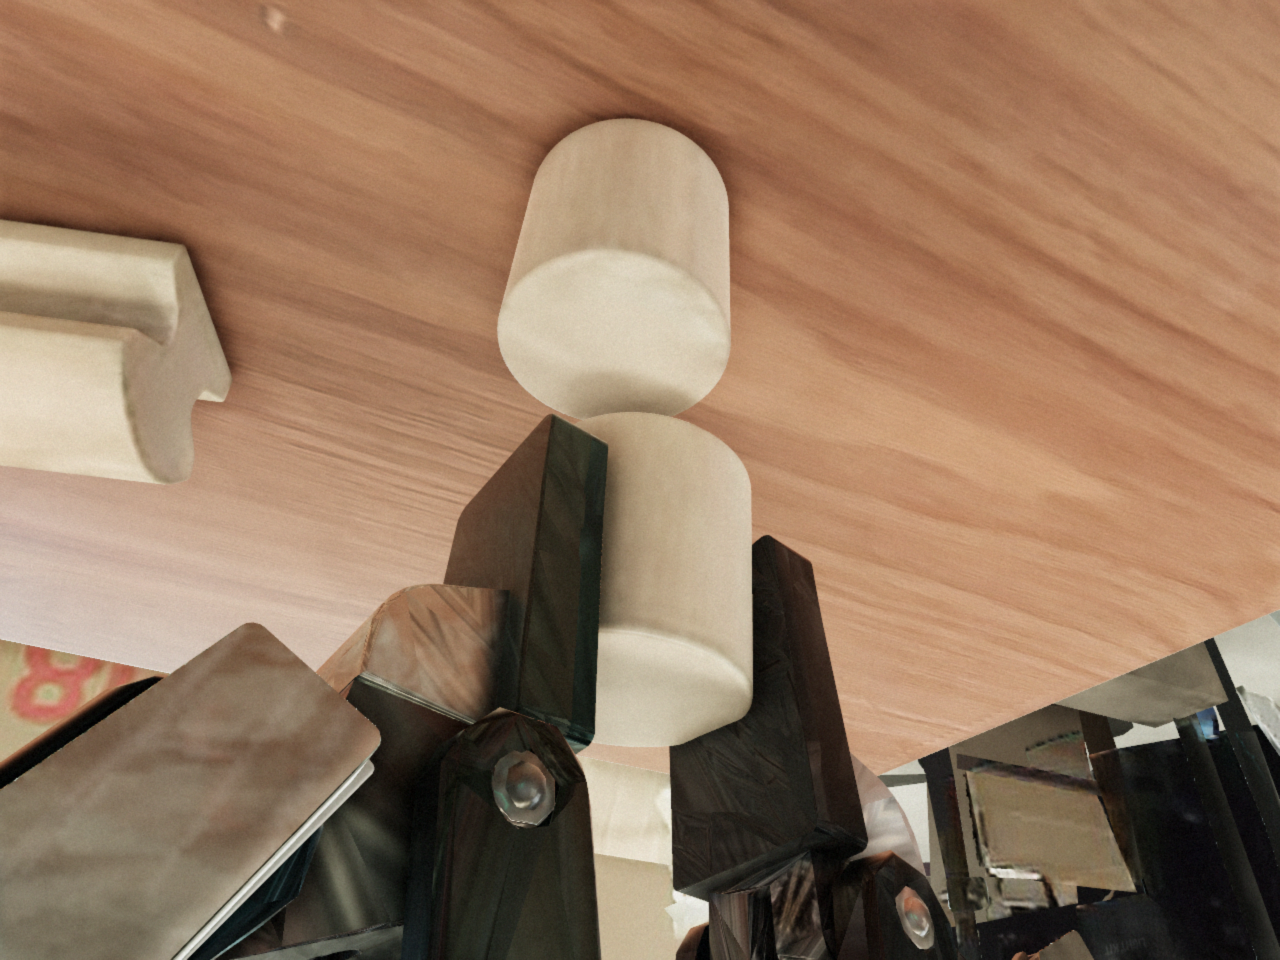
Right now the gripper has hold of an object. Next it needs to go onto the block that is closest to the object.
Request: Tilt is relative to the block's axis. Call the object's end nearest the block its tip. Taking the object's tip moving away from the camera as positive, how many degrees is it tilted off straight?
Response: 3°
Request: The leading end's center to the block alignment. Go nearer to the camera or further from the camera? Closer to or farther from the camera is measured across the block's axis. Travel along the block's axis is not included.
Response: Nearer
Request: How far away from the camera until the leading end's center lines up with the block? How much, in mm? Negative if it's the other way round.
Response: -16
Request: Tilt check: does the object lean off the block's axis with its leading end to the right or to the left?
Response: Right
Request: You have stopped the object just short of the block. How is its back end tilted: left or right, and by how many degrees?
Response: Left, 2°
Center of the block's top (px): (613, 350)
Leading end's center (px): (641, 486)
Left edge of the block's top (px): (495, 340)
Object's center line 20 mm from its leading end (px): (628, 616)
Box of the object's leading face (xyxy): [534, 409, 750, 549]
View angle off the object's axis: 50°
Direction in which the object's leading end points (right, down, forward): [0.08, -0.75, 0.65]
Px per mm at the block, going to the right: 8.1
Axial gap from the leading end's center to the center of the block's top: 8 mm
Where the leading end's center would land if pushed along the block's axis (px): (644, 439)
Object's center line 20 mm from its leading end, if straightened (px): (633, 621)
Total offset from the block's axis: 17 mm
